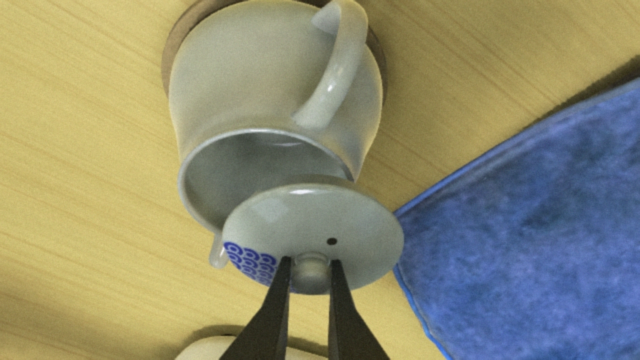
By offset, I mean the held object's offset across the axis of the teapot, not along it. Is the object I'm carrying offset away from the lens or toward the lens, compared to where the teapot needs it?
It's offset away from the lens.

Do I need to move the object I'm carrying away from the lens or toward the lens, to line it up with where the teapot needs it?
I need to move it toward the lens.

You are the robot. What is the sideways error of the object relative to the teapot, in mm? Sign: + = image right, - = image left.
+17.2 mm
